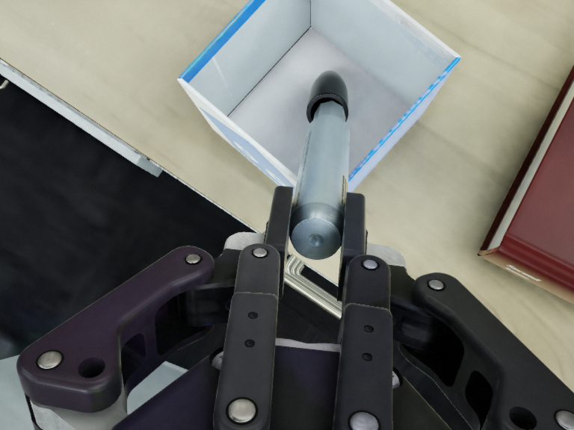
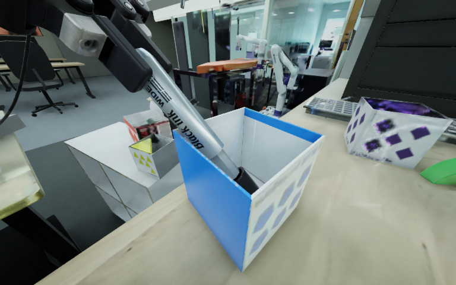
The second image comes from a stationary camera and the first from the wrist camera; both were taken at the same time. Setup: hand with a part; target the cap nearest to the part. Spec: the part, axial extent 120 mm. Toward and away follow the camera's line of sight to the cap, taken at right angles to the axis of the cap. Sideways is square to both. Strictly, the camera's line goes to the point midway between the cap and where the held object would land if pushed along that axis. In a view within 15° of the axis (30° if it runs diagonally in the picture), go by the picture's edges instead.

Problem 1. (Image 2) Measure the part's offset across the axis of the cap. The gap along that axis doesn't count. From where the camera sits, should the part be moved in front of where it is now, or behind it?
behind
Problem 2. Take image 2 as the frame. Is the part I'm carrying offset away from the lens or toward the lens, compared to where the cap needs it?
It's offset toward the lens.
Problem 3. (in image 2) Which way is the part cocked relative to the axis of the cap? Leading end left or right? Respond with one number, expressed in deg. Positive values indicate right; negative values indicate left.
-1.5
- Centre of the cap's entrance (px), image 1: (327, 113)
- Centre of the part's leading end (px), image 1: (330, 115)
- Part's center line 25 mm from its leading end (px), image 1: (327, 134)
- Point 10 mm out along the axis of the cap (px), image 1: (326, 120)
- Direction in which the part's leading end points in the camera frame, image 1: [0.11, -0.52, 0.85]
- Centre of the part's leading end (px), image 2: (232, 174)
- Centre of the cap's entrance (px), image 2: (234, 175)
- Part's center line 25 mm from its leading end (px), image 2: (216, 155)
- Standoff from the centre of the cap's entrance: 2.5 mm
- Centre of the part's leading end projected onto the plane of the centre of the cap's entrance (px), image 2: (234, 176)
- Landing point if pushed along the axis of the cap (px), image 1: (330, 113)
